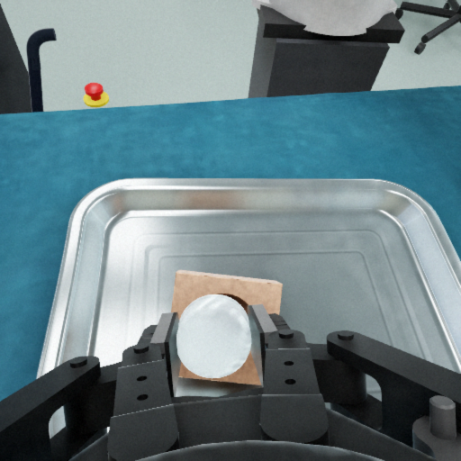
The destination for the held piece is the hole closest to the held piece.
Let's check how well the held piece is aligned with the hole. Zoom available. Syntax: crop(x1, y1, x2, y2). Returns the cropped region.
crop(130, 230, 310, 410)
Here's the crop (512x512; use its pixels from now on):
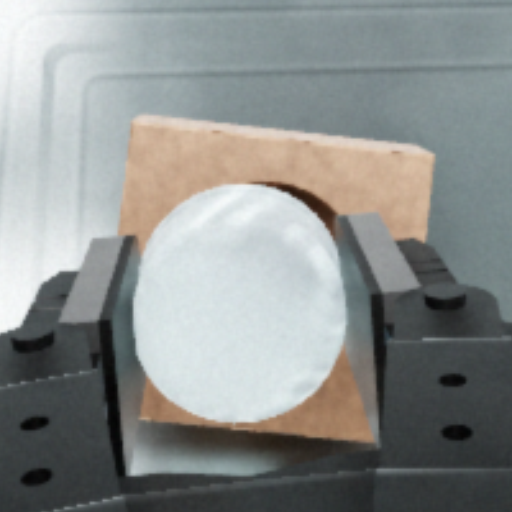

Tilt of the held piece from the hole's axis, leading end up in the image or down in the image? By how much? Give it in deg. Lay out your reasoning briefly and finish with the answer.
Leading end at (240, 280)
10 mm back along its center line: (242, 305)
If it were straight, that would be at (240, 295)
The difference has a component of 9.5 px down in the image
At about 6.75 px/mm, that's 9.5 / 6.75 = 1.4 mm
Its tail end leans asin(1.4 / 10) = 8° that way, so its leading end points up in the image
Answer: Up, 8°

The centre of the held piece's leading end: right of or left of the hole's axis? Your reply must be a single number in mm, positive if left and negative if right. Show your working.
Leading end at (240, 280), hole at (263, 281)
Gap along the axis ≈ 24.4 mm
Pushed straight in, it lands at (240, 250)
Its miss has a component of 22.8 px left
Scale that way ≈ 5.47 px/mm
Offset = 22.8 / 5.47 = 4.2 mm
Answer: 4.2

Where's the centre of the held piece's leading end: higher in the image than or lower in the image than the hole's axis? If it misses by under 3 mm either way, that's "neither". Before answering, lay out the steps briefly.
Leading end at (240, 280), hole at (263, 281)
Gap along the axis ≈ 24.4 mm
Pushed straight in, it lands at (240, 250)
Its miss has a component of 31.3 px up in the image
Scale that way ≈ 5.52 px/mm
Offset = 31.3 / 5.52 = 5.7 mm
Answer: Higher
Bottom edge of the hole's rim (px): (262, 384)
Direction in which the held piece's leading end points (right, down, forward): [-0.07, -0.10, 0.99]
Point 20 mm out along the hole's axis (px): (265, 309)
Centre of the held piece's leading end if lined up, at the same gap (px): (266, 316)
